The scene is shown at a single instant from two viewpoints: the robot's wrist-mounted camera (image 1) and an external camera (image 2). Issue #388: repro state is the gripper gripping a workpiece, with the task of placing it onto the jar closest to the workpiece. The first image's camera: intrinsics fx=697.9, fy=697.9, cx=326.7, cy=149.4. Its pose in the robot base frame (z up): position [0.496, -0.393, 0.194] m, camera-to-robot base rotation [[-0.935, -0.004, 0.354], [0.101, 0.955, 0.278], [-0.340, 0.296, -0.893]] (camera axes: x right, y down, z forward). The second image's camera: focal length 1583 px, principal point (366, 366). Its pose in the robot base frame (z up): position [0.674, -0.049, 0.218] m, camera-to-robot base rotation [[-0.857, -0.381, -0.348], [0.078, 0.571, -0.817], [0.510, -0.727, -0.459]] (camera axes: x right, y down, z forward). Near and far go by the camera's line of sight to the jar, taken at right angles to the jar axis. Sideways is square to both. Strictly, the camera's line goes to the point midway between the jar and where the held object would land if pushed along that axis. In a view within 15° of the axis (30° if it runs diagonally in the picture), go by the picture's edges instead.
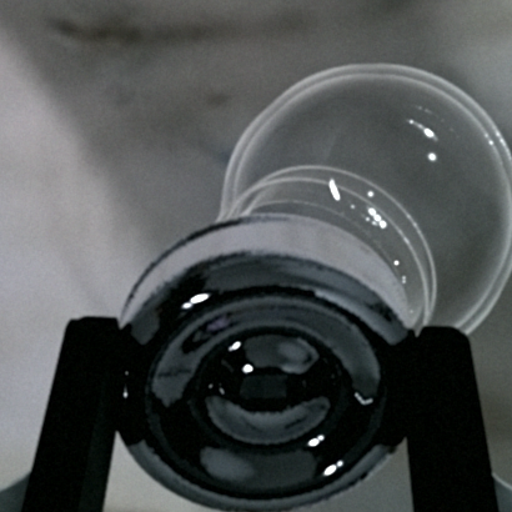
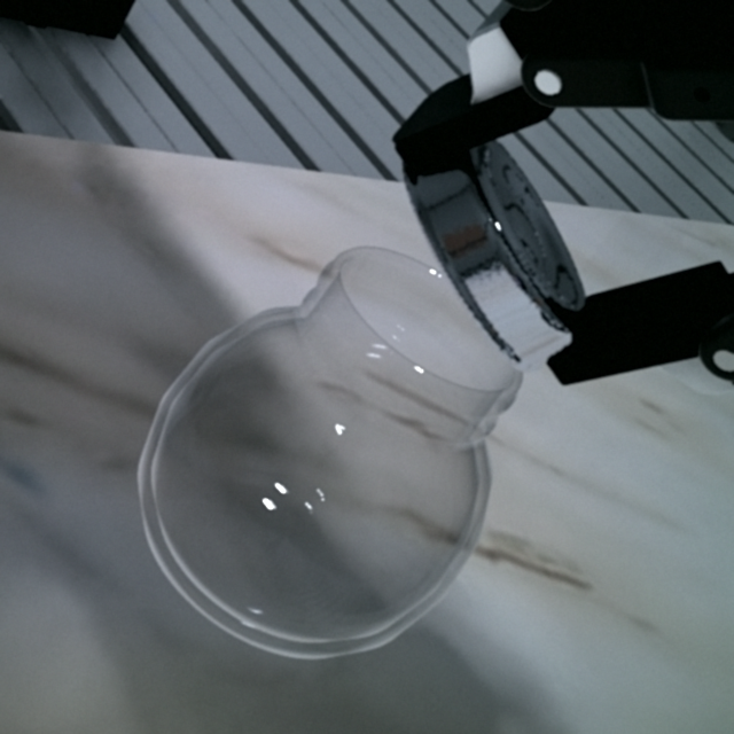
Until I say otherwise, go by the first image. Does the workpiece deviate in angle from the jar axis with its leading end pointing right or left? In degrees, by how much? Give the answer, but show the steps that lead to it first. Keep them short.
Leading end at (267, 345)
10 mm back along its center line: (268, 381)
If it were straight, that would be at (242, 378)
The difference has a component of 22.4 px right
At about 6.03 px/mm, that's 22.4 / 6.03 = 3.7 mm
Its back end leans asin(3.7 / 10) = 22° that way, so its leading end points left
So: 22 degrees left
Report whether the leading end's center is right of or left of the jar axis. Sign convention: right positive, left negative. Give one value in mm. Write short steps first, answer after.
Leading end at (267, 345), jar at (301, 302)
Gap along the axis ≈ 15.9 mm
Pushed straight on, it lands at (300, 302)
Its miss has a component of 1.0 px left
Scale that way ≈ 5.02 px/mm
Offset = 1.0 / 5.02 = 0.2 mm
So: -0.2
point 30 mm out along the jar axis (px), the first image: (232, 393)
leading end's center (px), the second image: (471, 260)
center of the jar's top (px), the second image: (431, 318)
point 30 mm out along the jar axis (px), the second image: (510, 207)
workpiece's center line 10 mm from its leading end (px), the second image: (512, 236)
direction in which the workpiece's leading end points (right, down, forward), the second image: [-0.83, 0.46, 0.32]
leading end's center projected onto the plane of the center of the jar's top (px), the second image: (430, 317)
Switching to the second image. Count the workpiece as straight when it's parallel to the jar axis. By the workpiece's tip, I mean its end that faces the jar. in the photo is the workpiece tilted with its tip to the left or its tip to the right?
left
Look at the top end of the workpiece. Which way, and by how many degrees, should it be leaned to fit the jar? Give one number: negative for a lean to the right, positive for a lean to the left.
+24°
